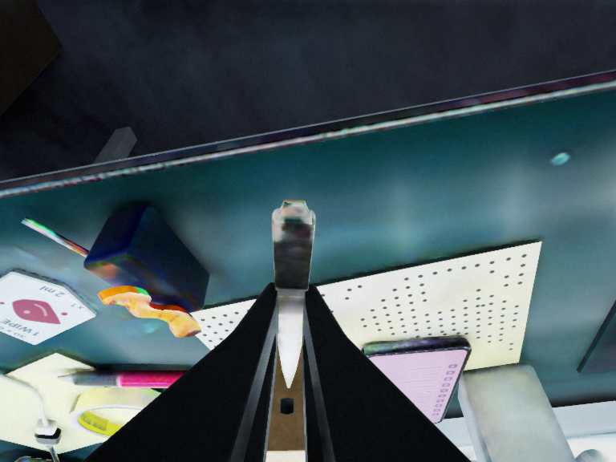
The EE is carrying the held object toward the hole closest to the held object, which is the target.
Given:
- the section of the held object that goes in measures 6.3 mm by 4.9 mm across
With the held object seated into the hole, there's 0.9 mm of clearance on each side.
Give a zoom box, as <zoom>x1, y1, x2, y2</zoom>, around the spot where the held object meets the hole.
<zoom>210, 320, 320, 430</zoom>
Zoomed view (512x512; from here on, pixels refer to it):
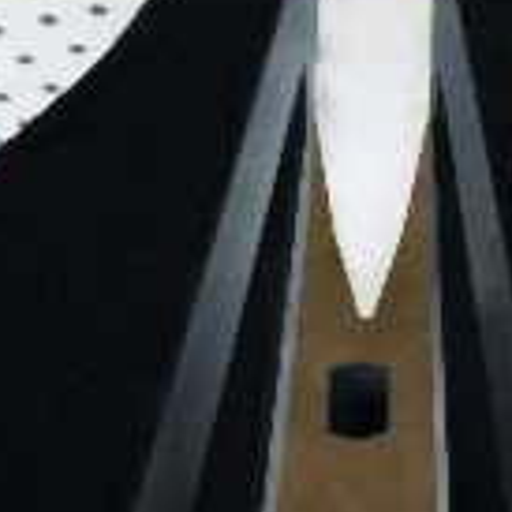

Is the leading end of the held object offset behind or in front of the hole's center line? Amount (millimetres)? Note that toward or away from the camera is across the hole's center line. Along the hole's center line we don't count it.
7.6 mm behind

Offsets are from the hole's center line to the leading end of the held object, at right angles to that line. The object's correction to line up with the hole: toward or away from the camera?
Toward

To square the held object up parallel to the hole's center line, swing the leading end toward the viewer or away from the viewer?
Toward

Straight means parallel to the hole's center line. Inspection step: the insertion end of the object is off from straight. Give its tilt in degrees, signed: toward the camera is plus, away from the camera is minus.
-9°

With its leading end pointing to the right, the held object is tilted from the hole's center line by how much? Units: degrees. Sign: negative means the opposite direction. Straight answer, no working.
0
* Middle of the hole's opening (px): (358, 400)
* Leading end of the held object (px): (366, 286)
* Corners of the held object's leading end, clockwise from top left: (361, 256), (374, 256), (372, 316), (358, 316)
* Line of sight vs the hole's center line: 20°
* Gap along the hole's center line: 12.2 mm
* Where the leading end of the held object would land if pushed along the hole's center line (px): (364, 332)
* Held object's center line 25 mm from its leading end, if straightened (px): (371, 178)
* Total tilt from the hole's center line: 9°
